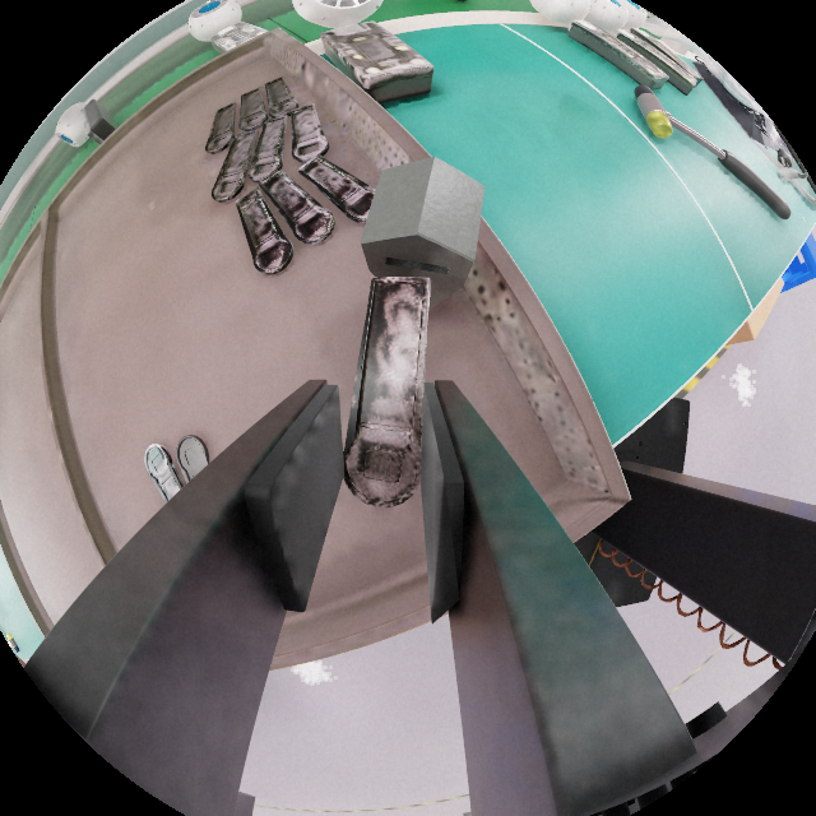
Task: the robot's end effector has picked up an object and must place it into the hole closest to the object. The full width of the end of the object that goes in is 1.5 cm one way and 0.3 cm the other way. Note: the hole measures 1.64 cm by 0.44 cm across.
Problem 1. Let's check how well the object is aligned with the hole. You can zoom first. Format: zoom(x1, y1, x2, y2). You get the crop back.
zoom(210, 170, 530, 490)
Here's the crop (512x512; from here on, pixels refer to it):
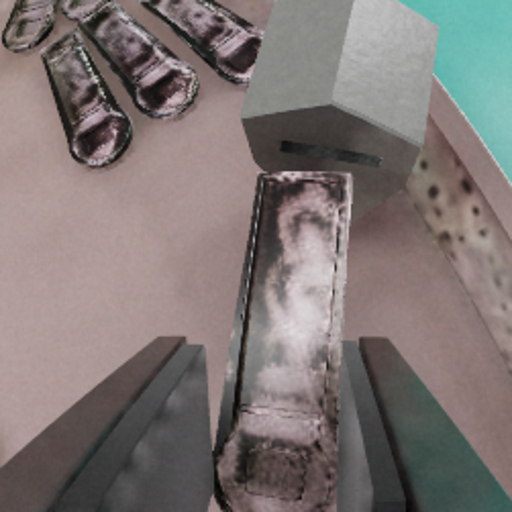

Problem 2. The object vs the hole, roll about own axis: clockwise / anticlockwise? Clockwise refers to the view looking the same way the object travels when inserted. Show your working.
Across its leading end, its midline runs from x=260, y=173 to x=352, y=175
Matched to the hole, that would run from x=258, y=171 to x=352, y=178
So it's rolled about 9° anticlockwise
=> anticlockwise

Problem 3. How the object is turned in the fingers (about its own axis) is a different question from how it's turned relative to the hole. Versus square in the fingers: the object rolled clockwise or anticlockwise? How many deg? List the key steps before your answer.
Across its leading end, its midline runs from x=260, y=173 to x=352, y=175
Square in the fingers, that would run from x=258, y=170 to x=352, y=178
So it's rolled about 11° anticlockwise
=> 11° anticlockwise

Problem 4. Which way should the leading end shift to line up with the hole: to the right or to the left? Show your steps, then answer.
Leading end at x=305, y=174, hole at x=329, y=153
Gap along the axis ≈ 4.7 mm
Pushed straight in, it lands at x=311, y=148
Its miss has a component of 19.2 px to the left
Scale that way ≈ 6.36 px/mm
Offset = 19.2 / 6.36 = 3.0 mm
=> right

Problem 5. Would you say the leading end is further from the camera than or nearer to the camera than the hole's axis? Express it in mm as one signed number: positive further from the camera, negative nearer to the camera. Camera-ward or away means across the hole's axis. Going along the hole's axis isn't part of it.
-0.6
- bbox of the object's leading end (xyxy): [257, 170, 353, 179]
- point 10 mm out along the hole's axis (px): x=317, y=210
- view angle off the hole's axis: 65°
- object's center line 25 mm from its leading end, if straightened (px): x=272, y=331
